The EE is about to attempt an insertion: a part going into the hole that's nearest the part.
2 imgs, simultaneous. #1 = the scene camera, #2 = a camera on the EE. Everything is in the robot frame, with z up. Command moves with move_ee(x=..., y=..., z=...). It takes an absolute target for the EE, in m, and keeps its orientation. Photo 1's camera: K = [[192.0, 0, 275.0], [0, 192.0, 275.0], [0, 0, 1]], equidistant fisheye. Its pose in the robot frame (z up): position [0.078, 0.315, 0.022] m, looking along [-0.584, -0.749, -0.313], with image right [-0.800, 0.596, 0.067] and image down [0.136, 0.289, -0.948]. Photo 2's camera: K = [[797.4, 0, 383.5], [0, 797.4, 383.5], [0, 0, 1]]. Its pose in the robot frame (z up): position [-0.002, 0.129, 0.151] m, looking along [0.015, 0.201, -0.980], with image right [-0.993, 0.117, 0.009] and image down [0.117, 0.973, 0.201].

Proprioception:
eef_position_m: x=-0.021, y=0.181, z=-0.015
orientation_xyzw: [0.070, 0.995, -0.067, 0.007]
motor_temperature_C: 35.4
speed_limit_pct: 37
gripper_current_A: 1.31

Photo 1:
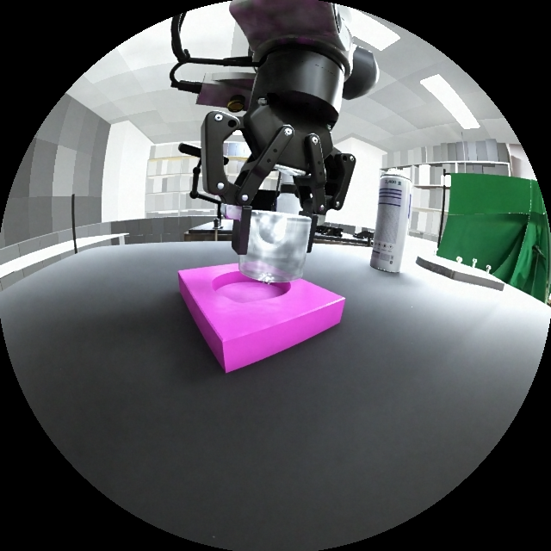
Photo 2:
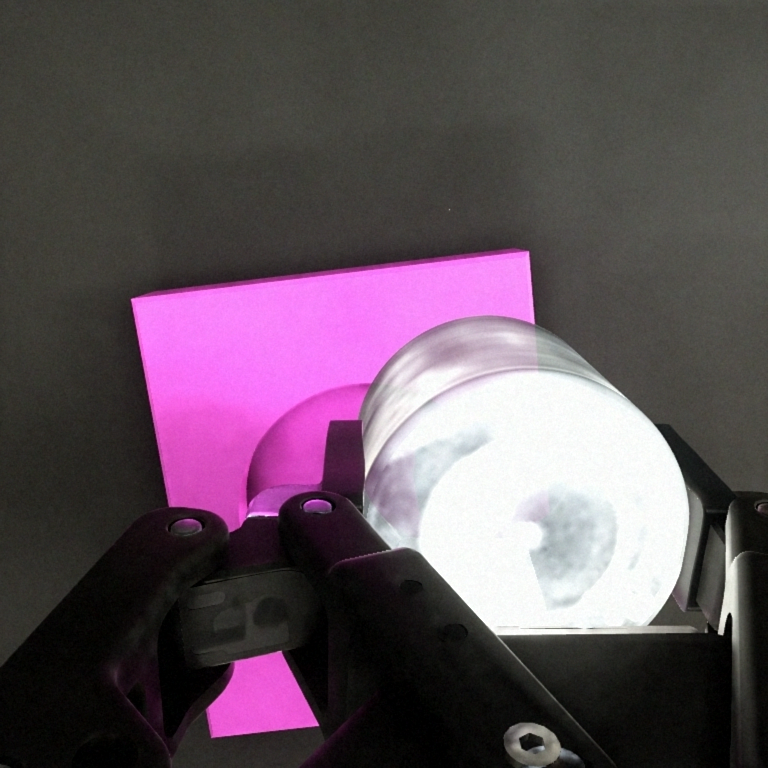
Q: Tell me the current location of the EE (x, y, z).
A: x=-0.021, y=0.181, z=-0.015

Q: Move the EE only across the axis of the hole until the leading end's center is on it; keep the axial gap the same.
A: move_ee(x=0.008, y=0.196, z=-0.015)

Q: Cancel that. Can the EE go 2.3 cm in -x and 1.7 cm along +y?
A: move_ee(x=-0.044, y=0.198, z=-0.015)
